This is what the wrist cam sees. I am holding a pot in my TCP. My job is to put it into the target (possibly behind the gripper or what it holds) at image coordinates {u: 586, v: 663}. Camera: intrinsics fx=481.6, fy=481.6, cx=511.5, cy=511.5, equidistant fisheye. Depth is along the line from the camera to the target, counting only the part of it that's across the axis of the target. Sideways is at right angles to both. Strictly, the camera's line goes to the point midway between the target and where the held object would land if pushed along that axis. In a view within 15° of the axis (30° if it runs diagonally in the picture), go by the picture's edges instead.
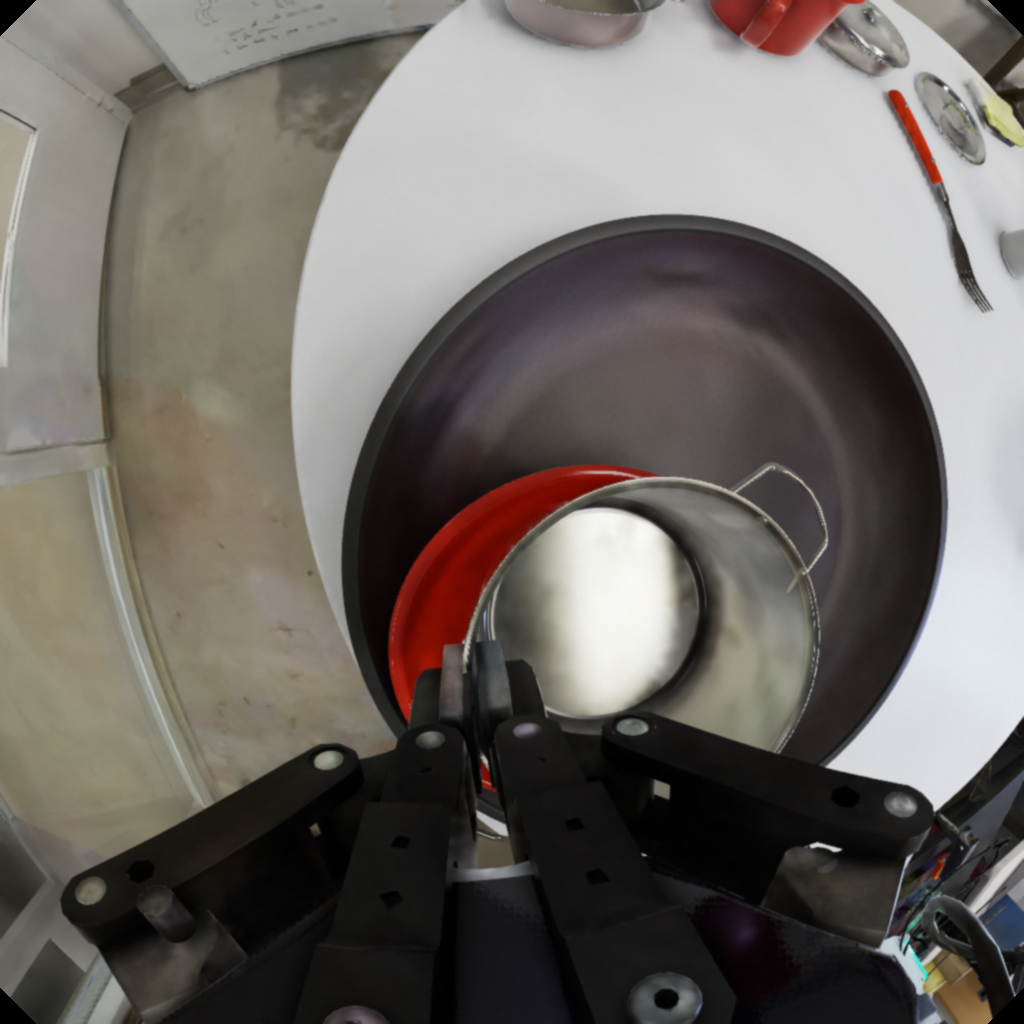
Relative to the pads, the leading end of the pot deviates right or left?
right

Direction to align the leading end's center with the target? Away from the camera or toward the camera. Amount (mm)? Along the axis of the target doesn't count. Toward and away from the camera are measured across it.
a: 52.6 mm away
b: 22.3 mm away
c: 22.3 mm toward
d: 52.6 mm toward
b

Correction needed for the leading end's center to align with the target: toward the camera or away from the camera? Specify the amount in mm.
away, 22.3 mm

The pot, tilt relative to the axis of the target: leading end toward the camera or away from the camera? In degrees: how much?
away, 10 deg

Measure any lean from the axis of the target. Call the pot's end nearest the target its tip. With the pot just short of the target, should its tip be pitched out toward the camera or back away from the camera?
Out toward the camera
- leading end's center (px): (599, 618)
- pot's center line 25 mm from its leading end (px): (617, 634)
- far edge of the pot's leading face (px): (643, 709)
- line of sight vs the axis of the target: 31 deg
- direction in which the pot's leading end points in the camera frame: [-0.04, 0.00, 1.00]
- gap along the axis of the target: 11.7 mm
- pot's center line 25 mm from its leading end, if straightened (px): (616, 648)
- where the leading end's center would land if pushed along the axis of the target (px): (593, 606)
